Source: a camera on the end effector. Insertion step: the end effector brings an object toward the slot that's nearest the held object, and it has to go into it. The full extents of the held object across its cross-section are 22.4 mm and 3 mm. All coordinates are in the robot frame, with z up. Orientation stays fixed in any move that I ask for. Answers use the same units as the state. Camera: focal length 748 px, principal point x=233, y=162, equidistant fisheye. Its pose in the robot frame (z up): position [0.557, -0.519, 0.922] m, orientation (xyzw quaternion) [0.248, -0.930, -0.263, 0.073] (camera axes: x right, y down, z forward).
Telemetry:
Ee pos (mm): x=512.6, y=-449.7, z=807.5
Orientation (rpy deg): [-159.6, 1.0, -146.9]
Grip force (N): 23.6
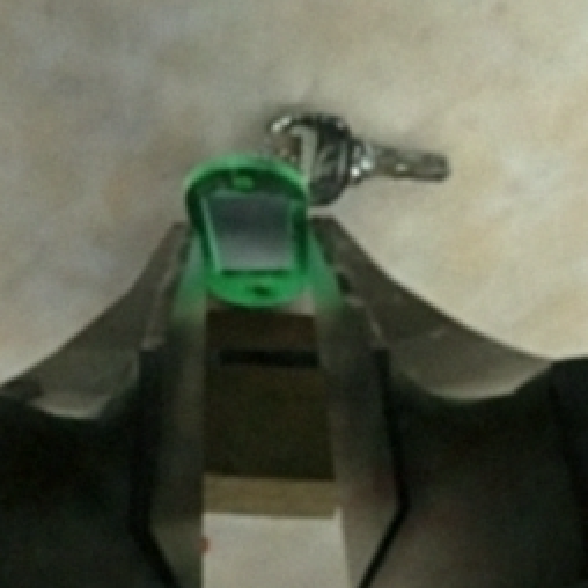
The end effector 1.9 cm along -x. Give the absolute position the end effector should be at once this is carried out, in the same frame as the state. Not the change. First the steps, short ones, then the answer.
Now at x=512.6, y=-449.7, z=807.5
Move by x=-19.0, y=0.0, z=0.0
x: 512.6 - 19.0 = 493.6
y: -449.7 + 0.0 = -449.7
z: 807.5 + 0.0 = 807.5
So: x=493.6, y=-449.7, z=807.5

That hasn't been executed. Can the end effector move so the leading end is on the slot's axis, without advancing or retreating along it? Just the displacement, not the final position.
x=-2.4, y=1.7, z=8.2
